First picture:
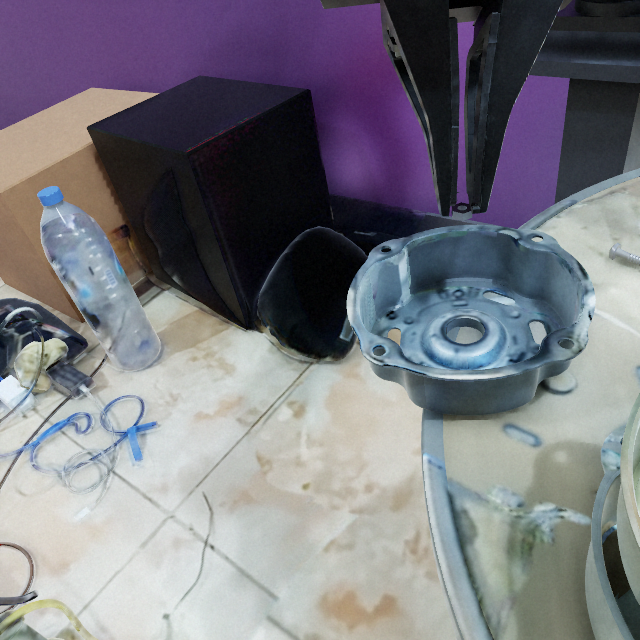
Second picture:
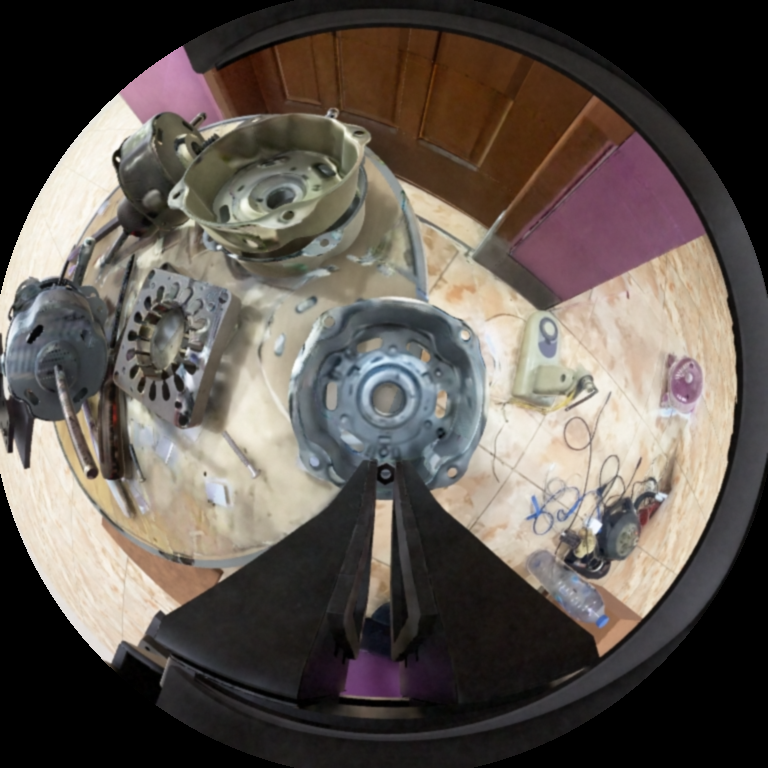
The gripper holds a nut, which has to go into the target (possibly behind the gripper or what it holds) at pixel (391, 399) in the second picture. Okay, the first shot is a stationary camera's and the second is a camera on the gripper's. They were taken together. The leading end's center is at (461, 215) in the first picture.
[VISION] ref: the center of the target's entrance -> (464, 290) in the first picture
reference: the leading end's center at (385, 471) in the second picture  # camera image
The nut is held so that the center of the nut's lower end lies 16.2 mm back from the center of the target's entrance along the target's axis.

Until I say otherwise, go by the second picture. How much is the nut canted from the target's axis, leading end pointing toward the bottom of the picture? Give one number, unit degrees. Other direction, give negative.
0

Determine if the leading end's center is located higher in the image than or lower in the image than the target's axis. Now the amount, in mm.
26 mm lower
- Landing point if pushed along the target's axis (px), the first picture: (461, 249)
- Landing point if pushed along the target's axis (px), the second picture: (383, 460)
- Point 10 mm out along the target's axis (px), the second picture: (393, 399)
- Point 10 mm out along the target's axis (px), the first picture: (464, 268)

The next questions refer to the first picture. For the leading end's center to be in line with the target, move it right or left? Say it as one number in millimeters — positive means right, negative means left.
1

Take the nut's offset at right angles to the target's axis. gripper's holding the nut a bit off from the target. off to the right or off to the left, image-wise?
to the left
